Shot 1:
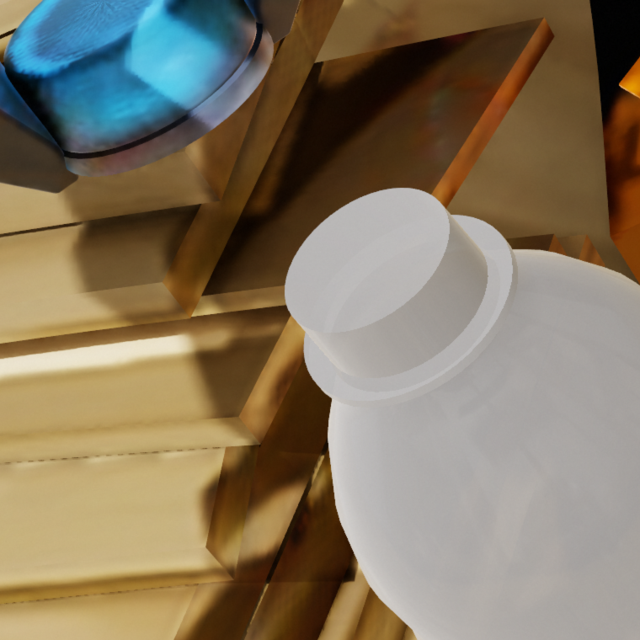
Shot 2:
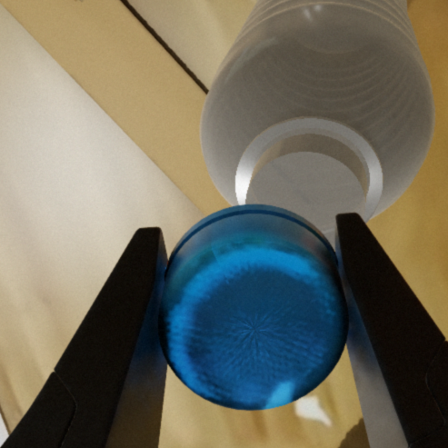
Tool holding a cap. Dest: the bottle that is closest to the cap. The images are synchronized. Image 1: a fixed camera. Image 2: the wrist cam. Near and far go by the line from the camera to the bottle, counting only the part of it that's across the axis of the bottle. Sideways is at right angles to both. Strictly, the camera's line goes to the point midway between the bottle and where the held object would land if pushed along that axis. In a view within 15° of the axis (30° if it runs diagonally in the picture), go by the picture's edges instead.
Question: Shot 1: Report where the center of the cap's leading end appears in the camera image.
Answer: (165, 98)

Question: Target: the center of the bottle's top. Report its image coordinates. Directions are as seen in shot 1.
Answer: (365, 258)

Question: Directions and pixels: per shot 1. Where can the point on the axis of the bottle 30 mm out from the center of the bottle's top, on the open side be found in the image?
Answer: (259, 116)

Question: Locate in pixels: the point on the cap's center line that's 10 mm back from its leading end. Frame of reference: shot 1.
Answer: (127, 38)

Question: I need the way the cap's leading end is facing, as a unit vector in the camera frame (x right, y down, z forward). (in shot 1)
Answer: [0.47, 0.73, 0.50]

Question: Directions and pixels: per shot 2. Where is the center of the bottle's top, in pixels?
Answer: (305, 206)

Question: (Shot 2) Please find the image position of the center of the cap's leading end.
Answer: (253, 289)

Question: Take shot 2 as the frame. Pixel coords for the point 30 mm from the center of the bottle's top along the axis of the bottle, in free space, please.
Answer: (302, 279)

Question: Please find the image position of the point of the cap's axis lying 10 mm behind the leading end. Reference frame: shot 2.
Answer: (254, 313)

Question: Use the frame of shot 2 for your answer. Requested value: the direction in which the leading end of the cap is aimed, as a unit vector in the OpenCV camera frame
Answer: [-0.08, -0.29, 0.95]

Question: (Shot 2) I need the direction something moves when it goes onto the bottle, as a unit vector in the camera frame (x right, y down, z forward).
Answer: [0.01, -0.44, 0.90]

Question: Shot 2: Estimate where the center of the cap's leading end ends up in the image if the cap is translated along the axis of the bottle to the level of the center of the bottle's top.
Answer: (266, 192)

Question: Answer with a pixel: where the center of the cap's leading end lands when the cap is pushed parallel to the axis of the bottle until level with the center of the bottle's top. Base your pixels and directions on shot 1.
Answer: (308, 282)

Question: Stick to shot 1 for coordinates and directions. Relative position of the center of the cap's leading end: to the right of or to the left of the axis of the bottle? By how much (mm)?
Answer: Left, 8.4 mm

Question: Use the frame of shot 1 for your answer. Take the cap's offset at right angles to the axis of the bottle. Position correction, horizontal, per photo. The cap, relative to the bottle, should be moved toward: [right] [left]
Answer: Right

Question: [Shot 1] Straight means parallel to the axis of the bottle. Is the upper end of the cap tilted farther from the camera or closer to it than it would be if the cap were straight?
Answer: farther

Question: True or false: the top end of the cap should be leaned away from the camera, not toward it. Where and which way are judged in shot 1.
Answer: False

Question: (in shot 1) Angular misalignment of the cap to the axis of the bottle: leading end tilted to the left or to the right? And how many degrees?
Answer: Left, 5 deg

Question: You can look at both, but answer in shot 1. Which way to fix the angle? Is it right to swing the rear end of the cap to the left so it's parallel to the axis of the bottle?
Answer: Yes

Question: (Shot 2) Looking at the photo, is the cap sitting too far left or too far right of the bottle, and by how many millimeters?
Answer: Too far left, 8.7 mm
